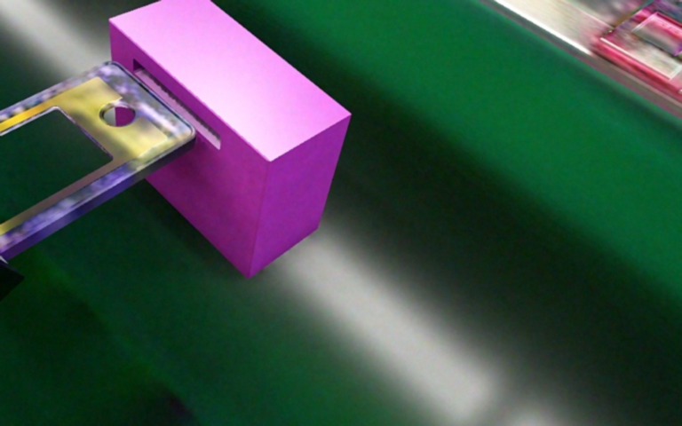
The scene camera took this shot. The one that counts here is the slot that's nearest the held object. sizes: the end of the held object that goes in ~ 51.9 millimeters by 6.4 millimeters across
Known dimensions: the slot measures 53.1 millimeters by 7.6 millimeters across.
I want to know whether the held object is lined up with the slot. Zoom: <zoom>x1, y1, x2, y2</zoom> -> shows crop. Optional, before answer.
<zoom>0, 0, 380, 380</zoom>
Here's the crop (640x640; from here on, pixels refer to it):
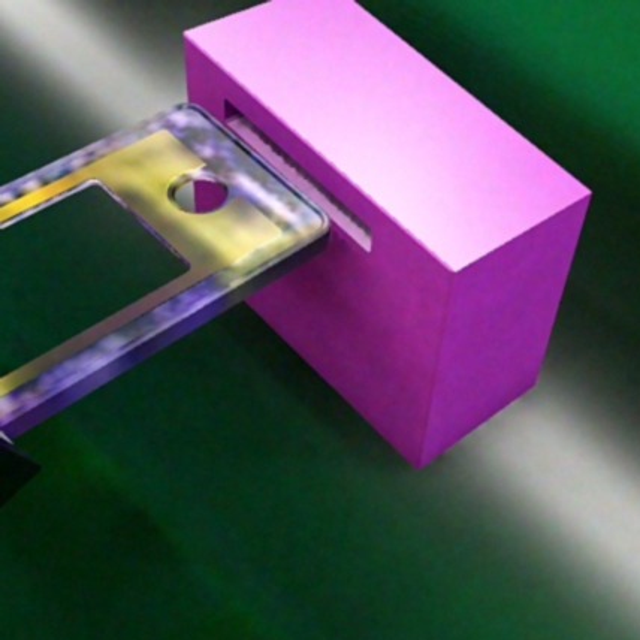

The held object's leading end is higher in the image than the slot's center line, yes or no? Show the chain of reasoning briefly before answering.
Leading end at [264, 167], slot at [295, 173]
Gap along the axis ≈ 5.6 mm
Pushed straight in, it lands at [284, 158]
Its miss has a component of 18.7 px up in the image
Scale that way ≈ 4.51 px/mm
Offset = 18.7 / 4.51 = 4.1 mm
Answer: Yes

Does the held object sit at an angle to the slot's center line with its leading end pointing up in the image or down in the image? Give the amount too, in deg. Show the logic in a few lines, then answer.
Leading end at [264, 167]
50 mm back along its center line: [65, 274]
If it were straight, that would be at [58, 260]
The difference has a component of 15.7 px down in the image
At about 5.14 px/mm, that's 15.7 / 5.14 = 3.1 mm
Its rear end leans asin(3.1 / 50) = 4° that way, so its leading end points up in the image
Answer: 4° up

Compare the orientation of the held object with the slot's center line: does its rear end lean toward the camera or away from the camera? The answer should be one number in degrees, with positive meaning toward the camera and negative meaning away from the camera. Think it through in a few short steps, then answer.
Leading end at [264, 167]
50 mm back along its center line: [65, 274]
If it were straight, that would be at [58, 260]
The difference has a component of 1.8 px away from the camera
At about 1.46 px/mm, that's 1.8 / 1.46 = 1.2 mm
Its rear end leans asin(1.2 / 50) = 1° that way, so its leading end points toward the camera
Answer: -1
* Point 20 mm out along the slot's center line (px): [221, 208]
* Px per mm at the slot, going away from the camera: 2.0
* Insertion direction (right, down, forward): [0.67, -0.47, 0.57]
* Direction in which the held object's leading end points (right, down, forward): [0.66, -0.53, 0.54]
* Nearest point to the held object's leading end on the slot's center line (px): [275, 183]
